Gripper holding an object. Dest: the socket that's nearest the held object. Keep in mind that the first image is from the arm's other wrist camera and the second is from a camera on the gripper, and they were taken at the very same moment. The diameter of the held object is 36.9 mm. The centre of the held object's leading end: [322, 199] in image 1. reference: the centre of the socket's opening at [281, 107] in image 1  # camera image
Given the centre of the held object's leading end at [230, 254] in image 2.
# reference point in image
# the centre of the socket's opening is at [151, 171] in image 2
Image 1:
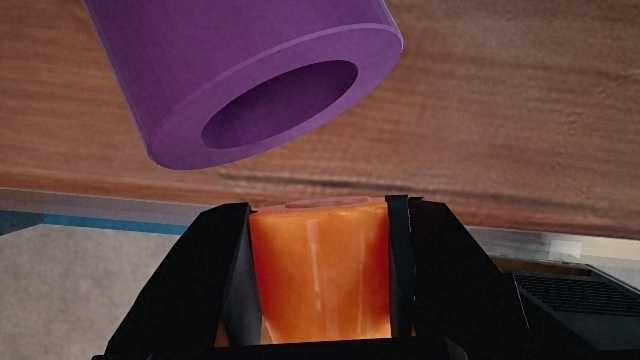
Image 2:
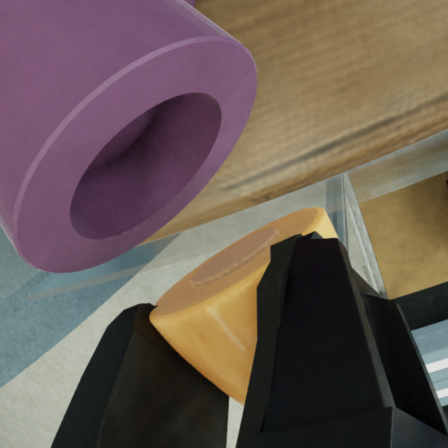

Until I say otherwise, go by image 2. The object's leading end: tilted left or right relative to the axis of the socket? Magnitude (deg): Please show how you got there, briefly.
Leading end at [230, 254]
10 mm back along its center line: [259, 299]
If it were straight, that would be at [270, 293]
The difference has a component of 11.8 px left
At about 5.57 px/mm, that's 11.8 / 5.57 = 2.1 mm
Its rear end leans asin(2.1 / 10) = 12° that way, so its leading end points right
=> right, 12 degrees

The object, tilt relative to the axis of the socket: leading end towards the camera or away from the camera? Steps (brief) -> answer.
If it were straight, the object would be seen about 80° from end-on
It's seen about 100° from end-on
Its rear end leans 100 - 80 = 20° away from the camera, so its leading end points towards the camera
=> towards

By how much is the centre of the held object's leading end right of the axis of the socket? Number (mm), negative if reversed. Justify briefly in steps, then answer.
Leading end at [230, 254], socket at [151, 171]
Gap along the axis ≈ 22.3 mm
Pushed straight in, it lands at [151, 173]
Its miss has a component of 1.2 px left
Scale that way ≈ 5.09 px/mm
Offset = 1.2 / 5.09 = 0.2 mm
=> -0.2
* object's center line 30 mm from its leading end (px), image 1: [334, 339]
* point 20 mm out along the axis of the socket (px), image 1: [320, 189]
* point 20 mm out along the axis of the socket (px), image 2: [221, 244]
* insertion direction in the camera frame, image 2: [-0.70, -0.62, 0.35]
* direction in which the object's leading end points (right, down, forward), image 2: [-0.53, -0.85, 0.06]
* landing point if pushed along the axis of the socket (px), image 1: [279, 109]

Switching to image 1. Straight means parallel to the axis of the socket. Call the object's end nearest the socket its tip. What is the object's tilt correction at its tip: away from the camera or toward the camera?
The tip needs 11° away from the camera.
